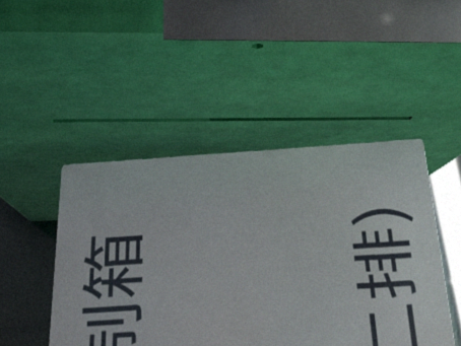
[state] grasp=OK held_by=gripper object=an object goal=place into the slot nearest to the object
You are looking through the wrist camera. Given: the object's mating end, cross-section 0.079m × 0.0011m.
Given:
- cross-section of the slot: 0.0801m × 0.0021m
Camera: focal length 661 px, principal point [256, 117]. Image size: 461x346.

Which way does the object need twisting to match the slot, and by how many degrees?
Clockwise, 11°
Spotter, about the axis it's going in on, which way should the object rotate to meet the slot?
Clockwise
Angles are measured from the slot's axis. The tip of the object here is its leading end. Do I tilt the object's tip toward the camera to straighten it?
Yes.
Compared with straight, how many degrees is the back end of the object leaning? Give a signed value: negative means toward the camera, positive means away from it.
-5°
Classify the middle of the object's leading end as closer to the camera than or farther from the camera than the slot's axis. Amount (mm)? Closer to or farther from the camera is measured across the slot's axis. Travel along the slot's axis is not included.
Farther, 0.1 mm
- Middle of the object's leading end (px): [240, 151]
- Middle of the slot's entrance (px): [237, 119]
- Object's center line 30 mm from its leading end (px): [245, 291]
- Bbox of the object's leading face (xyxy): [63, 138, 422, 164]
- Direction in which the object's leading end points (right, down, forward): [-0.05, -0.92, 0.39]
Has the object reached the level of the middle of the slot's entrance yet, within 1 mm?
No
